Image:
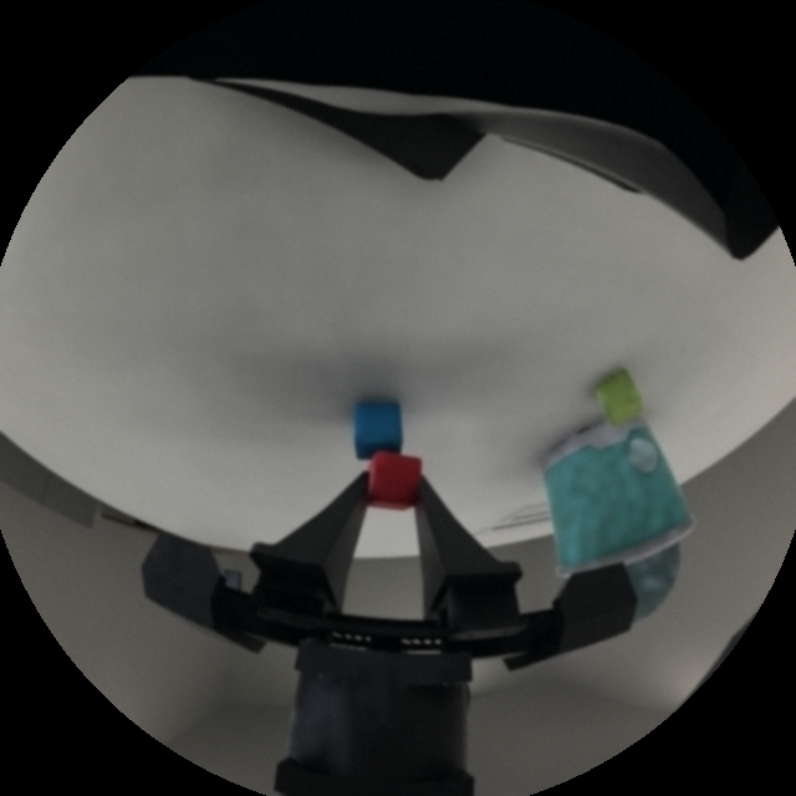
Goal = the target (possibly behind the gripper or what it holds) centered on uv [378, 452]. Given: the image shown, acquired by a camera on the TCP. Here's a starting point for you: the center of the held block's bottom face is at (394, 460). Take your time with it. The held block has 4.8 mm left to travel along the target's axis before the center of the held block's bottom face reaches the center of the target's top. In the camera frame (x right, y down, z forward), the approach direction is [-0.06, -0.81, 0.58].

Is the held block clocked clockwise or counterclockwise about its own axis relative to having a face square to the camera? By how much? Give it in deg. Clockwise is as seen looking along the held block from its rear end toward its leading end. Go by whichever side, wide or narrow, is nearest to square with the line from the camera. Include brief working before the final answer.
Across its leading end, its midline runs from (372, 456) to (415, 463)
Square to the camera, that would run from (372, 458) to (416, 461)
So it's rolled about 14° clockwise
Final answer: clockwise, 14 degrees
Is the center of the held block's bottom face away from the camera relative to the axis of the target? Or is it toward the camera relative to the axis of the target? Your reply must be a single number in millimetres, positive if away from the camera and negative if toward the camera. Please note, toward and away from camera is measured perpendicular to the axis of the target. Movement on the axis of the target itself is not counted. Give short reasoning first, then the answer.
Leading end at (394, 460), target at (378, 452)
Gap along the axis ≈ 4.8 mm
Pushed straight on, it lands at (393, 452)
Its miss has a component of 0.2 px away from the camera
Scale that way ≈ 0.75 px/mm
Offset = 0.2 / 0.75 = 0.3 mm
Final answer: 0.3
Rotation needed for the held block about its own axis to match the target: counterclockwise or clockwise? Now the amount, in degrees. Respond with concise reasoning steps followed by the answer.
Across its leading end, its midline runs from (372, 456) to (415, 463)
Matched to the target, that would run from (372, 458) to (416, 461)
So it's rolled about 13° clockwise
Final answer: counterclockwise, 13 degrees
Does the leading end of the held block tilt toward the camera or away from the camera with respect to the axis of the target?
toward
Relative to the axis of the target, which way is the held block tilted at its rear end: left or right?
left
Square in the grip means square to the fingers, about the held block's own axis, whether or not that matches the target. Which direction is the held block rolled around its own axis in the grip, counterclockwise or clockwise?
clockwise
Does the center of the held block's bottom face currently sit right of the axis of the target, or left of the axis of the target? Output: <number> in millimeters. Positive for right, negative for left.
8.3
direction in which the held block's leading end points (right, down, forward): [0.07, -0.86, 0.50]
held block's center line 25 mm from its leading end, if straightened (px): (396, 504)
